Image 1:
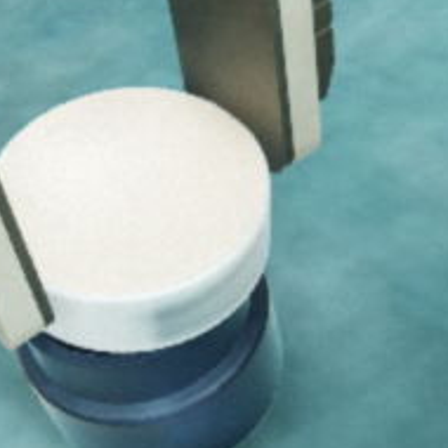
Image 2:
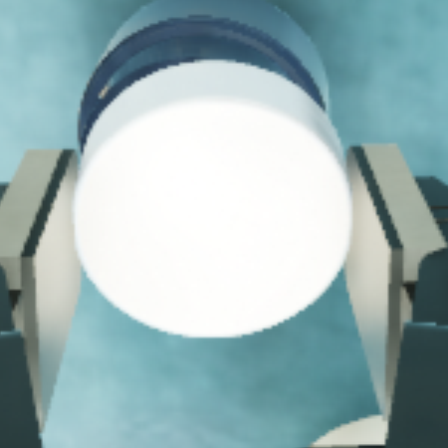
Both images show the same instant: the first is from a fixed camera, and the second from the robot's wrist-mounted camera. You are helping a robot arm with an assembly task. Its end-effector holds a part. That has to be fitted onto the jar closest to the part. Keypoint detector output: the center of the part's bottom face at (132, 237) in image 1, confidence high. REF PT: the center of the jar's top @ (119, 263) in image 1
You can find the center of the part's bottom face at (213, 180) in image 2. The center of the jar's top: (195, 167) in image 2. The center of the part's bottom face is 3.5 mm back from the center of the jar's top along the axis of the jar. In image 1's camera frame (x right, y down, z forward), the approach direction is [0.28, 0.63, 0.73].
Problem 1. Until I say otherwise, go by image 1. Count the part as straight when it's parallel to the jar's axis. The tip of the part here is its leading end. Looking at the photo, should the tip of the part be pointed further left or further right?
It should be pointed further right.
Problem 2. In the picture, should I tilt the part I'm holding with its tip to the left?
No
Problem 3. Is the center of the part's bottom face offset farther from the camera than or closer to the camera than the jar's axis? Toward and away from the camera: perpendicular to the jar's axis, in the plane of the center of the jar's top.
Farther
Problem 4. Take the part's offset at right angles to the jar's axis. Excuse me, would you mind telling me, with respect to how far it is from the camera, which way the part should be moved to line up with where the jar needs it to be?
Nearer the camera
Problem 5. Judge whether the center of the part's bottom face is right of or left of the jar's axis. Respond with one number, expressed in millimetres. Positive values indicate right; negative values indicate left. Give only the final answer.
3.1
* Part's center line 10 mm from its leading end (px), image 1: (124, 192)
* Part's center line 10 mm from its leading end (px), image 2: (213, 217)
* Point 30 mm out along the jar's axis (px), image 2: (169, 268)
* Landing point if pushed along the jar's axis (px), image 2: (215, 170)
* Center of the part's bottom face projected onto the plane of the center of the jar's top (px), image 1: (137, 252)
